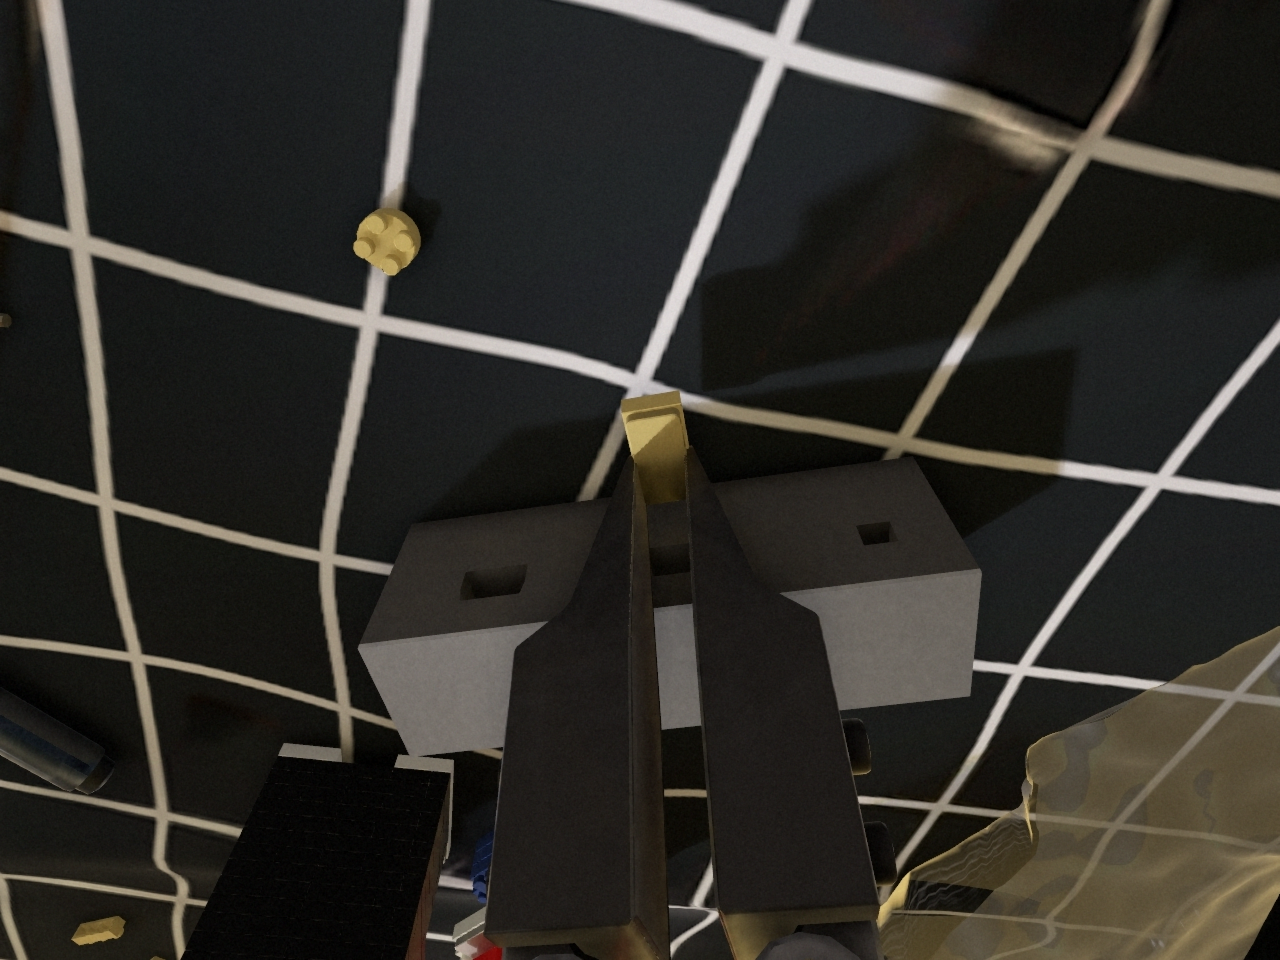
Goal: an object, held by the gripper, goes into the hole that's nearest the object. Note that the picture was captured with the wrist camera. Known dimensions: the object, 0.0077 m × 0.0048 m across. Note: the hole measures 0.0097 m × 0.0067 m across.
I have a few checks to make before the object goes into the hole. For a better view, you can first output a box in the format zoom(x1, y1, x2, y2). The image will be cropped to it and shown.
zoom(570, 310, 840, 580)
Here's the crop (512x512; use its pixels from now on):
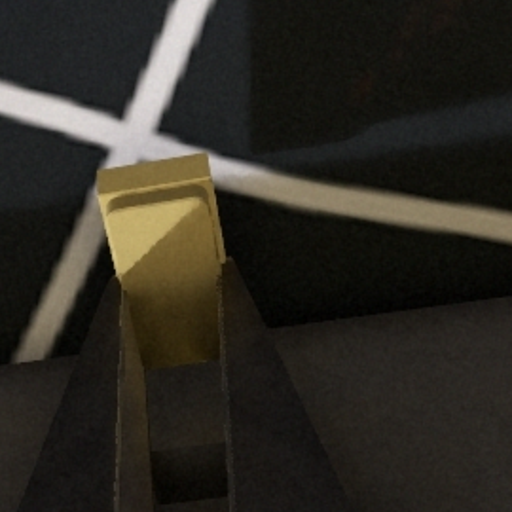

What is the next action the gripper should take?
Tilt the object's back end 9 deg away from the camera, pivoting on its leading end. Move the object 3.2 mm toward the camera. Then guide it straight in.

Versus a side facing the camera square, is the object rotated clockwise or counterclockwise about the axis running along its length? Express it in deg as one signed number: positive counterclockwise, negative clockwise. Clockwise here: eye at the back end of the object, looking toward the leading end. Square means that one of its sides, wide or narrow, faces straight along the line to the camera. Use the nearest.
-4

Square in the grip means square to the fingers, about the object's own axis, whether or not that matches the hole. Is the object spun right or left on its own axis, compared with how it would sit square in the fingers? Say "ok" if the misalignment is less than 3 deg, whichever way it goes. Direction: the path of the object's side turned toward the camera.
ok
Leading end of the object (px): x=187, y=347
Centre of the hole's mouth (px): x=210, y=470
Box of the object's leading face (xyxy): [136, 319, 239, 375]
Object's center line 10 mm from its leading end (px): x=166, y=243
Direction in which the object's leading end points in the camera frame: [0.18, 0.74, 0.65]
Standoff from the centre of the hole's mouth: 9.3 mm
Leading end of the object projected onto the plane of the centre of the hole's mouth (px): x=204, y=445
